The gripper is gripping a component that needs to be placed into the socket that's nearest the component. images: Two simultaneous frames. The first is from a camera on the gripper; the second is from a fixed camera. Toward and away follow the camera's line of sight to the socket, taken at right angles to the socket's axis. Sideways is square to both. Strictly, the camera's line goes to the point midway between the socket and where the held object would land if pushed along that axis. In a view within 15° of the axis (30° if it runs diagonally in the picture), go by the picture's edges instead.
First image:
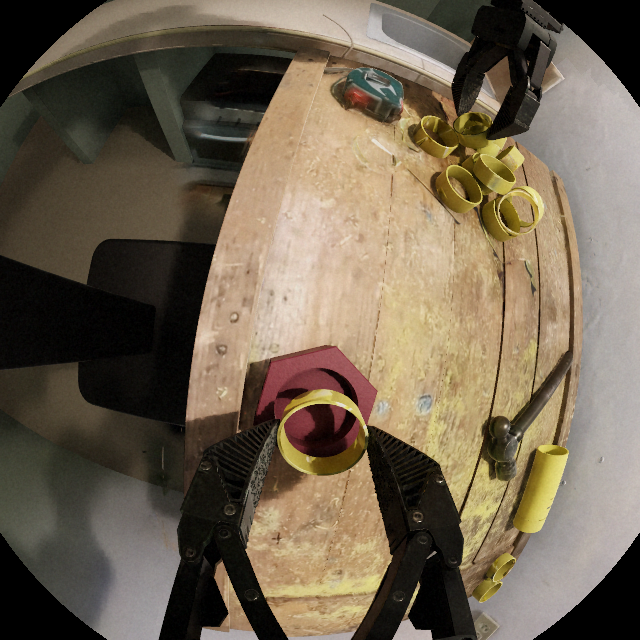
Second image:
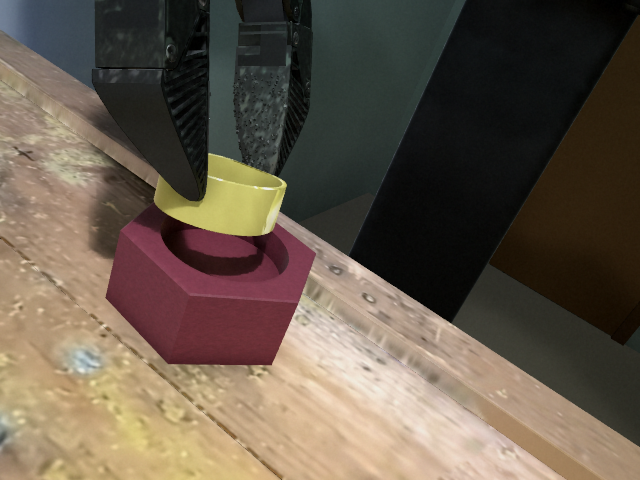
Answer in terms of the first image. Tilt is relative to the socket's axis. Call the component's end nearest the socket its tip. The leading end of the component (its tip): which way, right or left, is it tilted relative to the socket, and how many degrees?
Right, 12°
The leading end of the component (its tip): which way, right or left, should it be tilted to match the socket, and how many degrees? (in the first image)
Left, 12°
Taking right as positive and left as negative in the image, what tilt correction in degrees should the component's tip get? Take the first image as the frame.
-12°
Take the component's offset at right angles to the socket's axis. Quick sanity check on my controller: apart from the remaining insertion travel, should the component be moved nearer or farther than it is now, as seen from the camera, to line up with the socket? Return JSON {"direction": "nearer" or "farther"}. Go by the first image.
{"direction": "nearer"}
